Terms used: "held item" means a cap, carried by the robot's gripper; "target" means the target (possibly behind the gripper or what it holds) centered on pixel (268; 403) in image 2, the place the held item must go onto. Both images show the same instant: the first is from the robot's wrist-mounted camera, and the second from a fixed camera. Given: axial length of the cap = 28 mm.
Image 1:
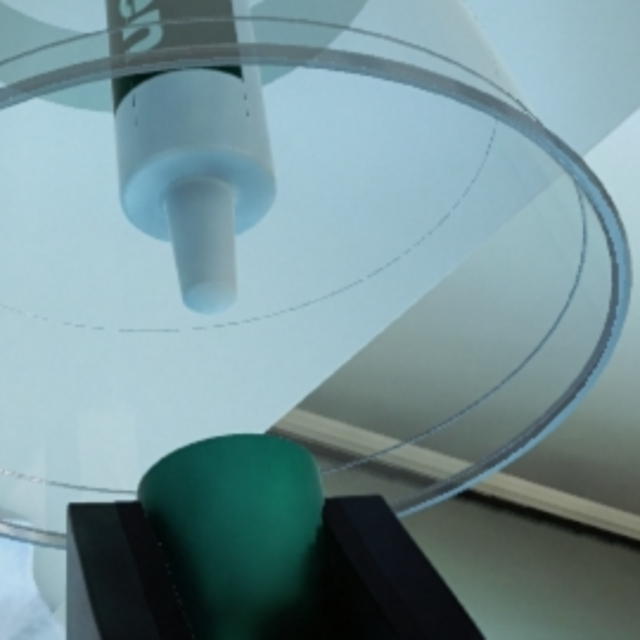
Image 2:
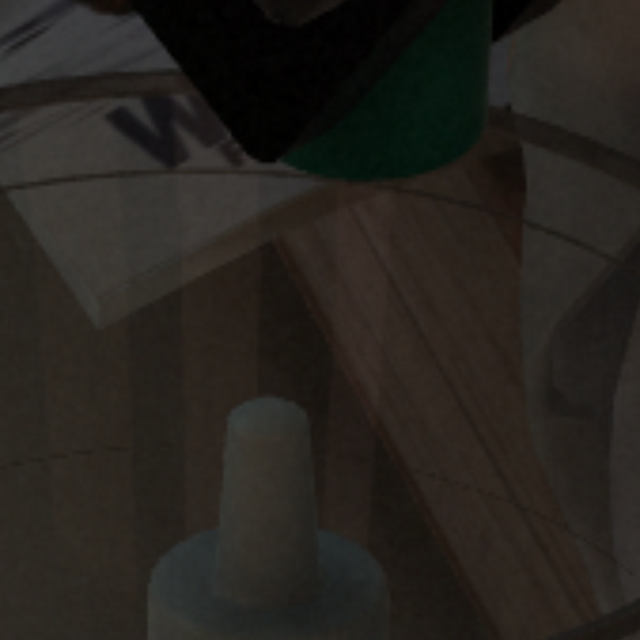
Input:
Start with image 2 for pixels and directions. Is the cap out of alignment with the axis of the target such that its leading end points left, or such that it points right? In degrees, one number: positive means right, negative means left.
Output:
1
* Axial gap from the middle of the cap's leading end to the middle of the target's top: 25.6 mm
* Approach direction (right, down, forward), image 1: [0.01, -0.71, 0.70]
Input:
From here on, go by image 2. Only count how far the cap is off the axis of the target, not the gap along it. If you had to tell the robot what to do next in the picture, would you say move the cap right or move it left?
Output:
I'd say move it left.
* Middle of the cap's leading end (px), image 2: (368, 127)
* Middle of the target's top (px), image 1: (211, 308)
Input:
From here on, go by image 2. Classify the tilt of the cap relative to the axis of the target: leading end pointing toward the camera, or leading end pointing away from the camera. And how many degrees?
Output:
Toward, 1°
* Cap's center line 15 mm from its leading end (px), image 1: (243, 627)
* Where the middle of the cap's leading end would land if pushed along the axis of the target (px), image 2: (365, 430)
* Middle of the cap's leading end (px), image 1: (225, 477)
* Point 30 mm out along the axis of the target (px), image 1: (243, 560)
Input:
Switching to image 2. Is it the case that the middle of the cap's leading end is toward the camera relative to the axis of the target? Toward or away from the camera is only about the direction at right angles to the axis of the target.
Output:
Yes
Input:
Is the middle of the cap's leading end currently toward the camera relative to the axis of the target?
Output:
Yes
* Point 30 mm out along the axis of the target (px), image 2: (269, 48)
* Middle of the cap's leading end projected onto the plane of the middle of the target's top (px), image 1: (199, 263)
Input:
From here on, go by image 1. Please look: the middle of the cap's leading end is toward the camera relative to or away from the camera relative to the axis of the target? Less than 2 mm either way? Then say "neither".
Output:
Toward
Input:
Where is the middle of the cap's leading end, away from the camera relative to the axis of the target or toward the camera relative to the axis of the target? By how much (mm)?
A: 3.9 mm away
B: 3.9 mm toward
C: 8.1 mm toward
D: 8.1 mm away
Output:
C
